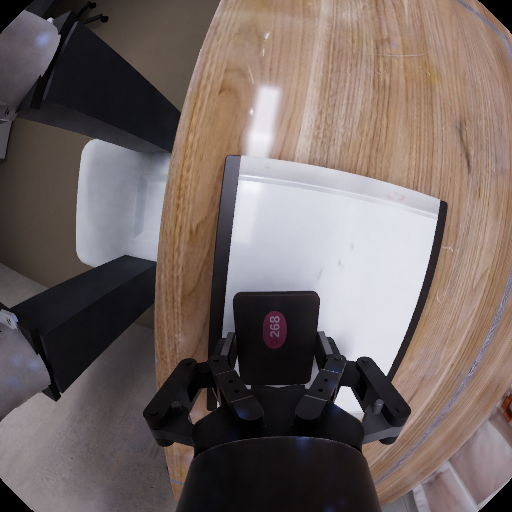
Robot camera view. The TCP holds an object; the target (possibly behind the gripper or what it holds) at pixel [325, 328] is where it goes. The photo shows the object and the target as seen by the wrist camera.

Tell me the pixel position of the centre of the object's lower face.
(276, 342)

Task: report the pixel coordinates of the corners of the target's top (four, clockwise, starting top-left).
(225, 153), (448, 202), (370, 418), (206, 410)

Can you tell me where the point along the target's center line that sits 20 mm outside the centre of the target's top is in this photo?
(330, 340)

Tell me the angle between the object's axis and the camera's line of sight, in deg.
38°

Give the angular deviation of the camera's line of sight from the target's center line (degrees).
34°

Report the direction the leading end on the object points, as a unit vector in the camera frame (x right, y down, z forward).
[0.05, -0.28, 0.96]

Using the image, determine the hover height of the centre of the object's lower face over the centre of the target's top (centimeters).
2.01 cm

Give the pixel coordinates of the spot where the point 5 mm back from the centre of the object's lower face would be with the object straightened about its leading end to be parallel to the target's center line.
(276, 345)

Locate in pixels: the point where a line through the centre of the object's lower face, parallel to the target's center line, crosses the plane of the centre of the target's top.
(275, 330)

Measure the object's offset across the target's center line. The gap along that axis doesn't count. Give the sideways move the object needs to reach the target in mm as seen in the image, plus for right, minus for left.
+45.2 mm

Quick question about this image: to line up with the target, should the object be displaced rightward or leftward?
It should be displaced rightward.

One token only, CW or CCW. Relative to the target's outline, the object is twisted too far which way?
CCW

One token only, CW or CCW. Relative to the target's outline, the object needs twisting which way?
CW

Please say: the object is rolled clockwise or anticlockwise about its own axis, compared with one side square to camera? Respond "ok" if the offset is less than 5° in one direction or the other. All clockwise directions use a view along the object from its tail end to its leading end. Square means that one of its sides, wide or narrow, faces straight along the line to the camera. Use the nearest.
ok

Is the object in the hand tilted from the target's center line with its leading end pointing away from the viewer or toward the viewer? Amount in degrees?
toward, 3°

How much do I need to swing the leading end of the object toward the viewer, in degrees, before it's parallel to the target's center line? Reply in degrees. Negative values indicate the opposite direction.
-3
